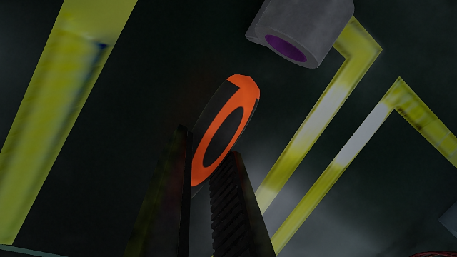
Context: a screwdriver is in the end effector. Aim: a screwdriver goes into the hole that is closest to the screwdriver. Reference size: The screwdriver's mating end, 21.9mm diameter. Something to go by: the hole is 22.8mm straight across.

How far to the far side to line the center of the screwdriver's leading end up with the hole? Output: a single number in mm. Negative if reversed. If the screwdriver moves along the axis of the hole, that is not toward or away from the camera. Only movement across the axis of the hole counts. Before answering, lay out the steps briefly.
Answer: Leading end at (250, 76), hole at (285, 48)
Gap along the axis ≈ 22.8 mm
Pushed straight in, it lands at (277, 32)
Its miss has a component of 9.7 px to the near side
Scale that way ≈ 0.6 px/mm
Offset = 9.7 / 0.6 = 16.2 mm
Final answer: 16.2
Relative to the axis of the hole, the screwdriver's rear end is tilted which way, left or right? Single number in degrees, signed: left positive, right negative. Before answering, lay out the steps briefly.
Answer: Leading end at (250, 76)
50 mm back along its center line: (197, 162)
If it were straight, that would be at (198, 162)
The difference has a component of 0.7 px left
At about 1.94 px/mm, that's 0.7 / 1.94 = 0.4 mm
Its rear end leans asin(0.4 / 50) = 0° that way
Final answer: 0
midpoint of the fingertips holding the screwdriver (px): (201, 157)
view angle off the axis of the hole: 76 degrees
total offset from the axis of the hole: 17.8 mm
